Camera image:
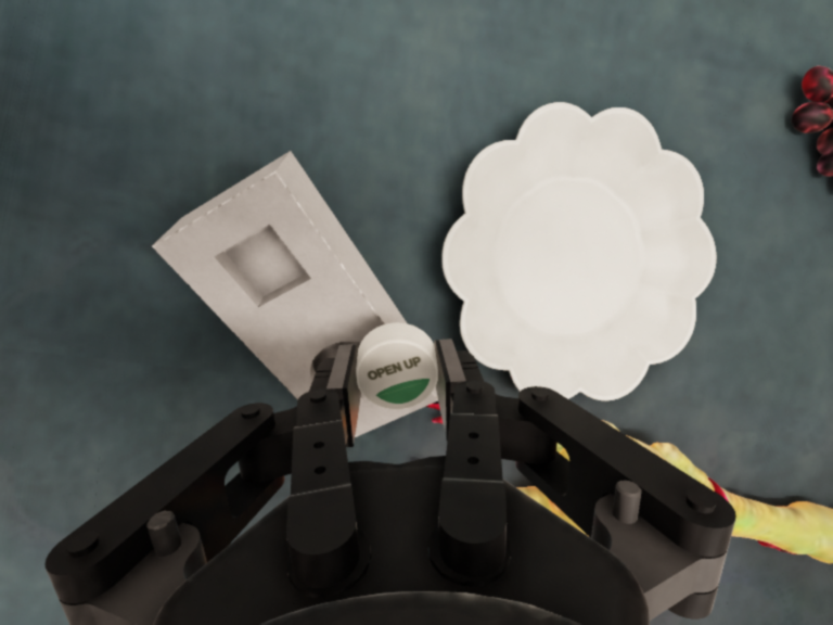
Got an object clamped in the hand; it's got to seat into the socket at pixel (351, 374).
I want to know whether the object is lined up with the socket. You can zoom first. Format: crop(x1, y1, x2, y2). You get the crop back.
crop(200, 180, 520, 500)
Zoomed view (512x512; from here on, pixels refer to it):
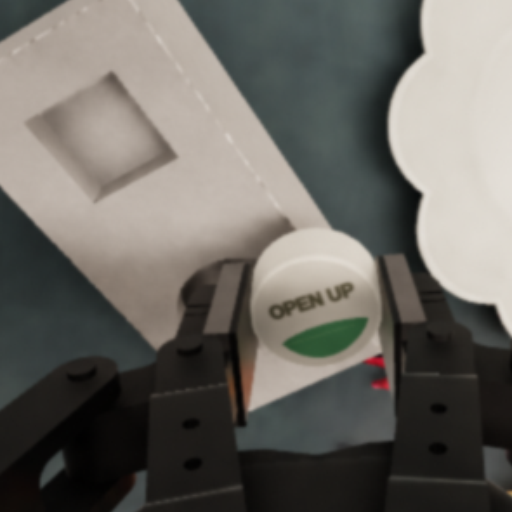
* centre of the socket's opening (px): [242, 310]
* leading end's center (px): [315, 284]
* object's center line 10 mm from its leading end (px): [316, 305]
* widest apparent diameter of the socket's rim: 130 px
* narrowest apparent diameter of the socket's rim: 100 px
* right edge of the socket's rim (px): [307, 311]
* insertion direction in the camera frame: [-0.06, -0.53, 0.84]
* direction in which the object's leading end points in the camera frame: [-0.05, -0.43, 0.90]
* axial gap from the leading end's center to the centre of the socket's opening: 18.0 mm
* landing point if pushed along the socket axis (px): [313, 243]

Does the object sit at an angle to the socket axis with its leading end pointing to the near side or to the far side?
far side

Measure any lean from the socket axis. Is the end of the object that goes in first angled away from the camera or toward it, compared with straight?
away

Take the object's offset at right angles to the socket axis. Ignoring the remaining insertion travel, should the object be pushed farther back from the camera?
Yes.
